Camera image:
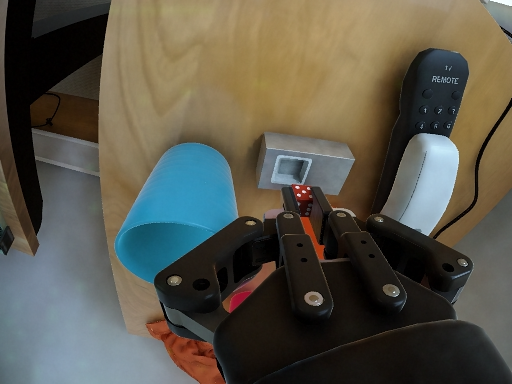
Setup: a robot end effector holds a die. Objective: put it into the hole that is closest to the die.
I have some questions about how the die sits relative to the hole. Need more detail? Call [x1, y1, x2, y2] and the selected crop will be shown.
[240, 120, 340, 220]
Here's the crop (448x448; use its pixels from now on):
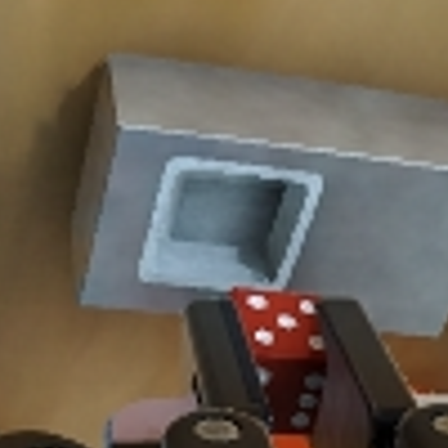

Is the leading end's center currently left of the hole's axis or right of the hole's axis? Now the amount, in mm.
right, 2.2 mm

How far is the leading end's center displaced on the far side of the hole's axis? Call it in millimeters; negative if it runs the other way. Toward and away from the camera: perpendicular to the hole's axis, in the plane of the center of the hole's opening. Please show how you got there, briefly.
Leading end at x=268, y=328, hole at x=229, y=229
Gap along the axis ≈ 17.8 mm
Pushed straight in, it lands at x=248, y=251
Its miss has a component of 26.0 px away from the camera
Scale that way ≈ 4.76 px/mm
Offset = 26.0 / 4.76 = 5.5 mm
Final answer: 5.5
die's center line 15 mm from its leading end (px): x=281, y=397
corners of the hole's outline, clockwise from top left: x=178, y=167, x=311, y=183, x=274, y=285, x=149, y=273
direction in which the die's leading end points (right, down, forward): [0.00, -0.64, 0.77]
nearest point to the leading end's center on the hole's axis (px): x=247, y=306
